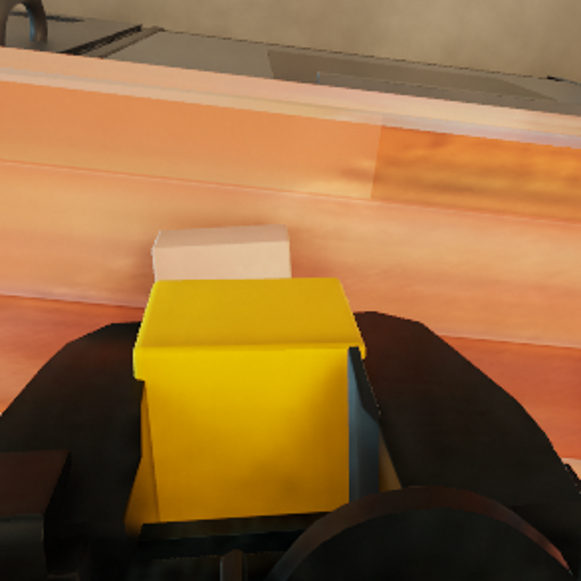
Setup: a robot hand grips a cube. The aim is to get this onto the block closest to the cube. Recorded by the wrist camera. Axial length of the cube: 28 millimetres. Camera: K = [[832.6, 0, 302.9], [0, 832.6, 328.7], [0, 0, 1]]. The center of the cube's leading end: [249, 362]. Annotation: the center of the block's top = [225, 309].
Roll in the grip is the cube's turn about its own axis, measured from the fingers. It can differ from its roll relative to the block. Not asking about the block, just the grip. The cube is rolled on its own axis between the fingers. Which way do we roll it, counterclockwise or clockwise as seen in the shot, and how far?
Counterclockwise, 2°

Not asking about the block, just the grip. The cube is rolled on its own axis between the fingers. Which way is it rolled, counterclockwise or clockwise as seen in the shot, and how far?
Clockwise, 2°

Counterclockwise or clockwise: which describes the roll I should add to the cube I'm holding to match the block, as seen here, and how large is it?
Counterclockwise, 3°.

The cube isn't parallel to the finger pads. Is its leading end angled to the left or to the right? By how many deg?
0 degrees

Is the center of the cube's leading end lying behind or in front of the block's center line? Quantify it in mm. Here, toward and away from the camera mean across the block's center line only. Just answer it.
In front, 8.7 mm

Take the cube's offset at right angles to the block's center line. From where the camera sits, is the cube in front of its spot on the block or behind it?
in front

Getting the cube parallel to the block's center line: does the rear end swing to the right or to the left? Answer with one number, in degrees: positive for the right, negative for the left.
-1

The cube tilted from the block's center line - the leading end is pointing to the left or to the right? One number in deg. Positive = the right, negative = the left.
-1

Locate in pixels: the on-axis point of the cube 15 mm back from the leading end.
[250, 404]

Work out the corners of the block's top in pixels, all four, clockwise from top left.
[150, 248], [290, 240], [296, 366], [164, 374]

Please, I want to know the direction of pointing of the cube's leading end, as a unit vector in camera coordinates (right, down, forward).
[-0.07, -0.36, 0.93]

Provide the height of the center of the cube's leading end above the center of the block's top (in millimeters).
45.4 mm

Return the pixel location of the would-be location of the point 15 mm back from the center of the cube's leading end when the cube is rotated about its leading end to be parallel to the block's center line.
[248, 406]

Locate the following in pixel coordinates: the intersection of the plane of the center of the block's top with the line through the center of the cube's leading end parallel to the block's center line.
[249, 271]
